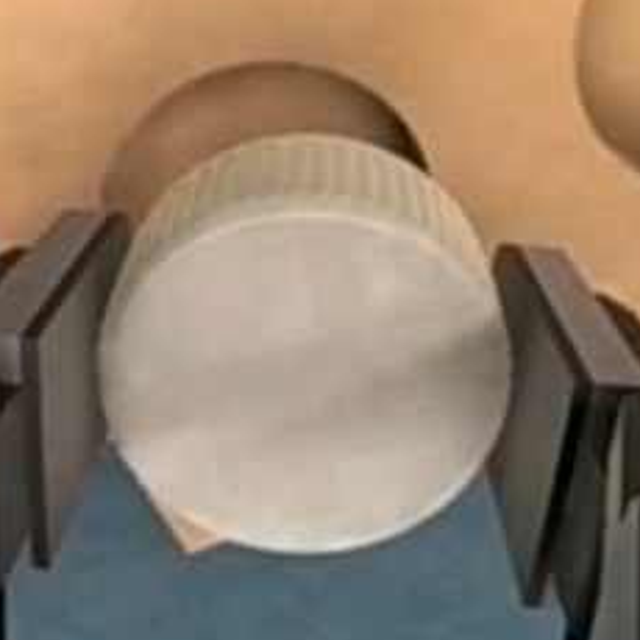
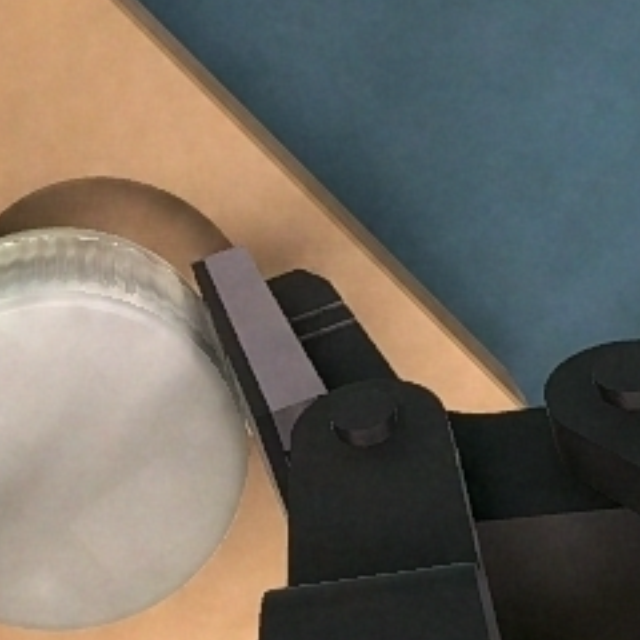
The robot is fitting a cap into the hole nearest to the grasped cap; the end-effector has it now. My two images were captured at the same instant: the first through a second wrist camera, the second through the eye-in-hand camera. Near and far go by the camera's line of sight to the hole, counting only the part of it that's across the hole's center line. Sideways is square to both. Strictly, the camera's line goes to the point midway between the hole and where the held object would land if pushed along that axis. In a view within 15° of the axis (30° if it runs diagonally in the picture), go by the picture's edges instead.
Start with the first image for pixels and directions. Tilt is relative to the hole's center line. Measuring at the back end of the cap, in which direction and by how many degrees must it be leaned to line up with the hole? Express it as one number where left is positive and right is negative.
-7°

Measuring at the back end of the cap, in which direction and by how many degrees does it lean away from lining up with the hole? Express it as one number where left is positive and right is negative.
+7°

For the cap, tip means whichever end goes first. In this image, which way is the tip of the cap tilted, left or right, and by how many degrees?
Right, 7 degrees

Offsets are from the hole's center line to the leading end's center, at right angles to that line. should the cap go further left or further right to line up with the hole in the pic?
further left

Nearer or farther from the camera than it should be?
farther

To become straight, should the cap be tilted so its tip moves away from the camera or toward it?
It should be tilted so its tip moves toward the camera.

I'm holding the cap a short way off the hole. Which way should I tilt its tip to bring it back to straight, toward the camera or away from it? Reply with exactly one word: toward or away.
toward
